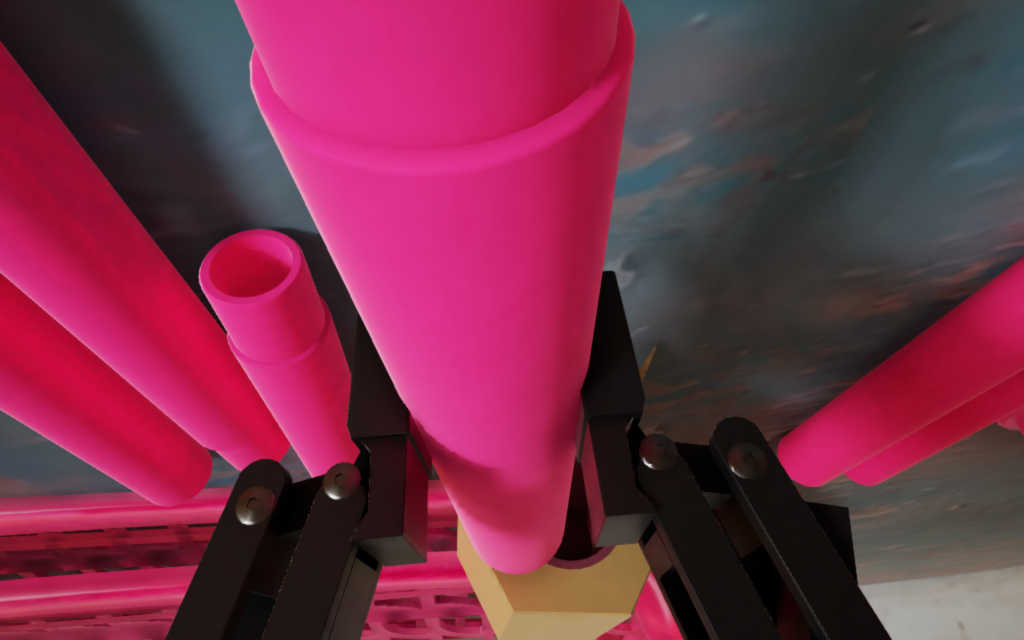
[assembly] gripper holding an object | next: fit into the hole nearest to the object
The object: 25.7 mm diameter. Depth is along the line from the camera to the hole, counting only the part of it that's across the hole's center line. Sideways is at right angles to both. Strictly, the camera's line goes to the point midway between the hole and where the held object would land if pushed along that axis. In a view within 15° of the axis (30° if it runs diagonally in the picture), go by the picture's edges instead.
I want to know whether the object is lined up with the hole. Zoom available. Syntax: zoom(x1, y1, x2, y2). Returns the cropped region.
zoom(330, 240, 730, 640)
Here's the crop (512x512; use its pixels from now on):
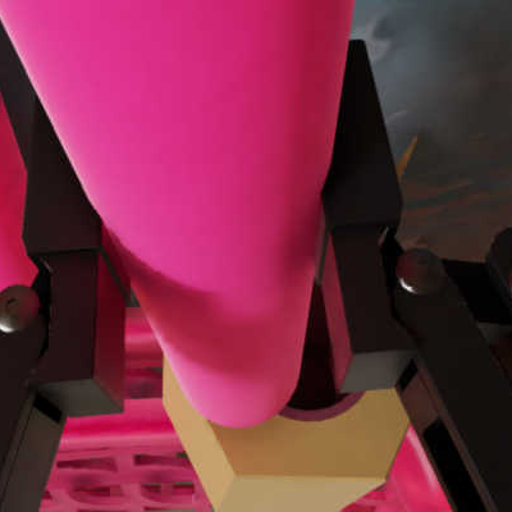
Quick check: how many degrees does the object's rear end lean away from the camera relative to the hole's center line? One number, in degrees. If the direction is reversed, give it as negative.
-5
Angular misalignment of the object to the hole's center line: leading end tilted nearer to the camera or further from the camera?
further
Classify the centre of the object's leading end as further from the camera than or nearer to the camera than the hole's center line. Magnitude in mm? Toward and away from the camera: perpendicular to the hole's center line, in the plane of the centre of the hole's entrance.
10.1 mm nearer
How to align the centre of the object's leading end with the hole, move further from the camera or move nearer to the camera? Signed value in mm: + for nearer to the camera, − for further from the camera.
-10.1
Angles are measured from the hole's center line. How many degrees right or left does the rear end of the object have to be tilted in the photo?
5° right.
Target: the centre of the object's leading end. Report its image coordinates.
(238, 362)
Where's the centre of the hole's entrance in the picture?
(304, 345)
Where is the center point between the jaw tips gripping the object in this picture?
(206, 109)
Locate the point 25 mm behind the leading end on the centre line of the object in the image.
(233, 331)
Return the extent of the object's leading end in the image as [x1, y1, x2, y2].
[177, 302, 299, 427]
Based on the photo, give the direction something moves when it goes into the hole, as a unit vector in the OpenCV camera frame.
[-0.08, 0.56, 0.83]
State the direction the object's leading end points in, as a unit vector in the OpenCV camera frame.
[0.04, 0.52, 0.86]
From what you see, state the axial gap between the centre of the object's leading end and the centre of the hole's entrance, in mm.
1.8
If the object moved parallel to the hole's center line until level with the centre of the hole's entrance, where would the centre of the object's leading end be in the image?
(237, 364)
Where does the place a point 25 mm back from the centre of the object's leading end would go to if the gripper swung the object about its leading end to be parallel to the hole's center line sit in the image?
(250, 324)
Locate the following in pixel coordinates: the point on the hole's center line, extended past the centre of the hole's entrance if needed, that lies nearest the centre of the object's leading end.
(306, 342)
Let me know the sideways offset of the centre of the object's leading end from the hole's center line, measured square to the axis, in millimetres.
15.3
